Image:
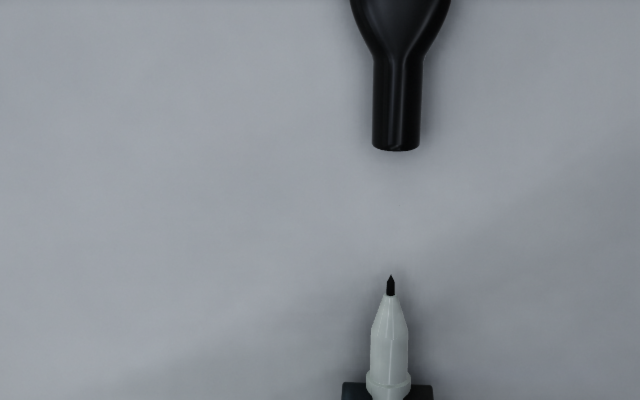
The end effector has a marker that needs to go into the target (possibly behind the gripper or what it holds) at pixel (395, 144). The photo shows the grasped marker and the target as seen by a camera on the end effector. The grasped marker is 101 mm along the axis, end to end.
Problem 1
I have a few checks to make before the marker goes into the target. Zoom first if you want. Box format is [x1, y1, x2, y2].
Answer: [260, 20, 640, 400]
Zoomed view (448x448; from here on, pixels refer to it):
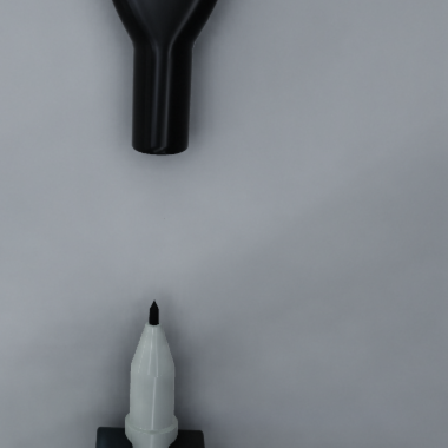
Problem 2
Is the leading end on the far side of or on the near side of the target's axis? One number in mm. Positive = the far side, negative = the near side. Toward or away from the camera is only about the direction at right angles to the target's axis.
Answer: 0.1
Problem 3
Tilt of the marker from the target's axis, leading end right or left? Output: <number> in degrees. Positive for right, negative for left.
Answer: 0
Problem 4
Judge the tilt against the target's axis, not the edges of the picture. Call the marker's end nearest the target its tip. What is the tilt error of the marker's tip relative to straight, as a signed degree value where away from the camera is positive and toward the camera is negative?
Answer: +7°
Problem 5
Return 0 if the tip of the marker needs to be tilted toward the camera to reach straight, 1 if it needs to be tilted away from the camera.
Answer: 0
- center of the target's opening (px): (159, 147)
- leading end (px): (154, 299)
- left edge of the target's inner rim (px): (135, 146)
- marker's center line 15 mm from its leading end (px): (152, 370)
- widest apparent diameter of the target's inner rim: 49 px
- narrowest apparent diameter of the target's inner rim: 14 px
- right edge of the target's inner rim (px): (184, 147)
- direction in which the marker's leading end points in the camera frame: [-0.01, -0.97, -0.24]
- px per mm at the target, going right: 5.7
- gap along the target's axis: 30.4 mm
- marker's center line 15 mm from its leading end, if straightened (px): (152, 365)
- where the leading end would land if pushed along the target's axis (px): (158, 147)
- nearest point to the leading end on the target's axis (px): (155, 299)
